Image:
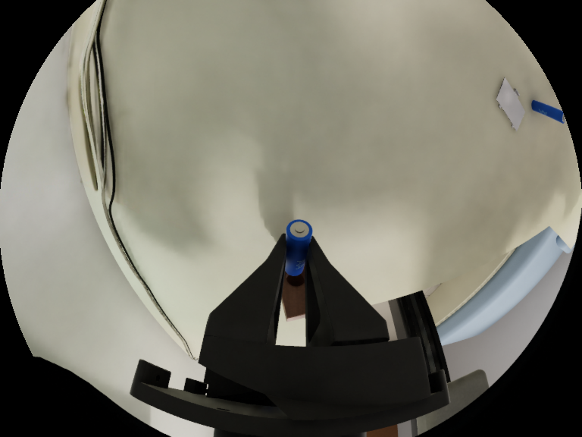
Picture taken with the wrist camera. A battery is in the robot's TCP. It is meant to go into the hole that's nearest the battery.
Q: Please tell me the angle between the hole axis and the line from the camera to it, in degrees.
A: 18
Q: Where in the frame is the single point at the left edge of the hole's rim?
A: (286, 275)
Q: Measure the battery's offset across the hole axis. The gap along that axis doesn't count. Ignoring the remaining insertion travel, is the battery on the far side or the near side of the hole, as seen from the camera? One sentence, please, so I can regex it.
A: It is on the far side.
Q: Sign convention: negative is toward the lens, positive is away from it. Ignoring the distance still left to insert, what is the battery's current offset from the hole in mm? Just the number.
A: 4
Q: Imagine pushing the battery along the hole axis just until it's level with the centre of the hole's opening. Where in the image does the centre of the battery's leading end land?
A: (293, 271)
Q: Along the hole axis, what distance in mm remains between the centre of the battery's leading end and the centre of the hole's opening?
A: Unclear at this size: probably 0 to 16 mm. A closer look would settle it.
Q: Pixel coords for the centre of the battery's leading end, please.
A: (293, 267)
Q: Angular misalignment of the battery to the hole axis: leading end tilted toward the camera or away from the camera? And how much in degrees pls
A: 4° toward
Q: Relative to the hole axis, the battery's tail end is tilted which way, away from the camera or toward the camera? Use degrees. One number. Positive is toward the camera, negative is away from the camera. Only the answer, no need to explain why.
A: -4
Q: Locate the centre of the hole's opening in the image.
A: (296, 277)
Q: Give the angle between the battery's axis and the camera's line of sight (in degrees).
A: 24
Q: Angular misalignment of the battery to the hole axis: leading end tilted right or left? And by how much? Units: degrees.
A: 0°
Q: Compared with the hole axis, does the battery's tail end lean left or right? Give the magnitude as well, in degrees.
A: 0°
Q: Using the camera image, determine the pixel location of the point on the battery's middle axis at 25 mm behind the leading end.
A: (296, 251)
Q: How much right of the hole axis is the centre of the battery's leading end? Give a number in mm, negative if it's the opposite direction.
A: -3
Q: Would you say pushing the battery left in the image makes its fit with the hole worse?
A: Yes
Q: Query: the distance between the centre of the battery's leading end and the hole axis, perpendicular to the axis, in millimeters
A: 5
